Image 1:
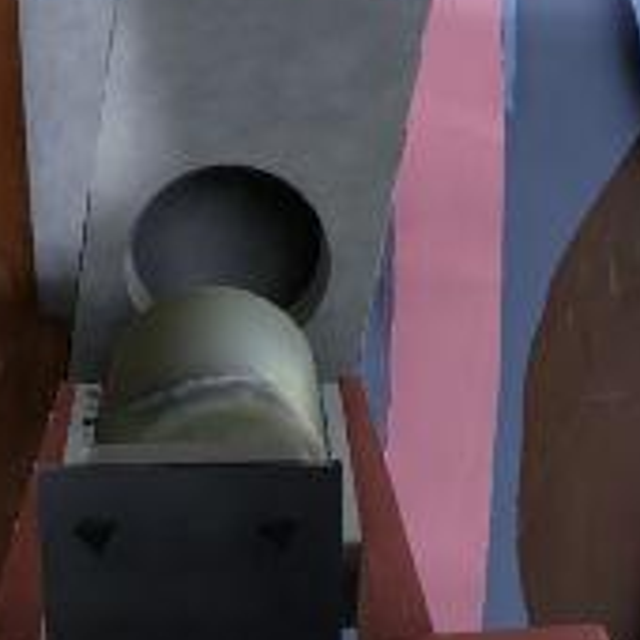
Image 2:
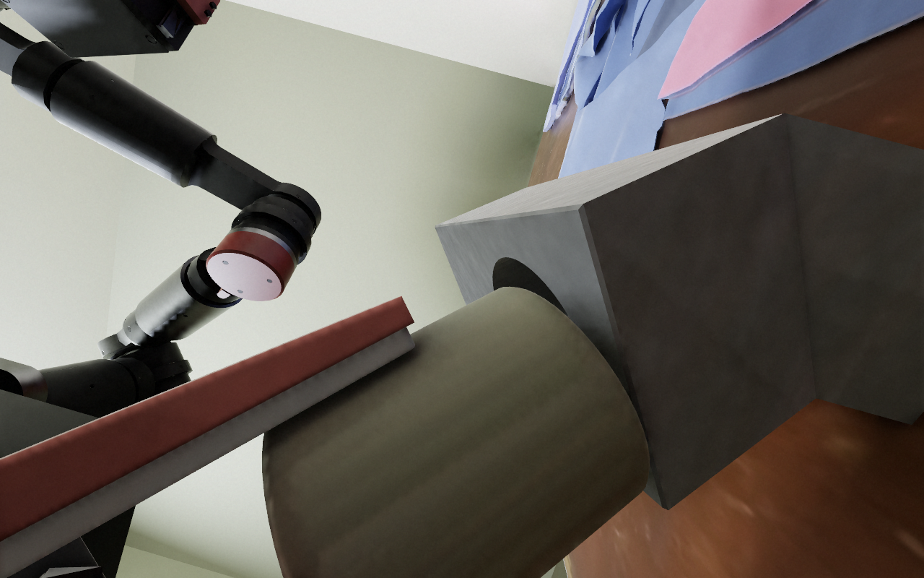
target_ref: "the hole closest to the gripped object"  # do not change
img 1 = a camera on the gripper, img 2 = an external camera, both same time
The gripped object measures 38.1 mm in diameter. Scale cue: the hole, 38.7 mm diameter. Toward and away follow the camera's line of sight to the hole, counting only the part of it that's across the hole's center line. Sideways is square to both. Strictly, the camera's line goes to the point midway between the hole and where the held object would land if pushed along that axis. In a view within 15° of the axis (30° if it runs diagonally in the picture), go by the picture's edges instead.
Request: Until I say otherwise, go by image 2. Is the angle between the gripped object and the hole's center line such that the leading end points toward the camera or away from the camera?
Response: Away
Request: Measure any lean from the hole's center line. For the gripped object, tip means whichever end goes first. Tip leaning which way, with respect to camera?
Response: Away from the camera.
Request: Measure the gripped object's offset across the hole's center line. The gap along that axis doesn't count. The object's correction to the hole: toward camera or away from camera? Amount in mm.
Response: Away from camera, 17 mm.
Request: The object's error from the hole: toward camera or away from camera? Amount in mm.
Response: Toward camera, 17 mm.
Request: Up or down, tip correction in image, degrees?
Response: Down 2°
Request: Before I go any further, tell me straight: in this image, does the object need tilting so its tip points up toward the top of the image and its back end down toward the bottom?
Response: No
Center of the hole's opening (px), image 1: (227, 265)
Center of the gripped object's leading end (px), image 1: (212, 377)
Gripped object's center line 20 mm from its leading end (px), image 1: (212, 428)
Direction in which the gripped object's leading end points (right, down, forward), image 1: [0.02, -0.38, 0.92]
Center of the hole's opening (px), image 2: (534, 332)
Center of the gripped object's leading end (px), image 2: (556, 380)
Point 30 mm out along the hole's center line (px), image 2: (419, 394)
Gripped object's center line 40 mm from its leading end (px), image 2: (337, 523)
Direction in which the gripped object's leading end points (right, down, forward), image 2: [0.86, -0.43, 0.28]
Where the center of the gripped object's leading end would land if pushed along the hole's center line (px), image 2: (590, 361)
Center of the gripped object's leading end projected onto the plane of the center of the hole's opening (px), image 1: (212, 362)
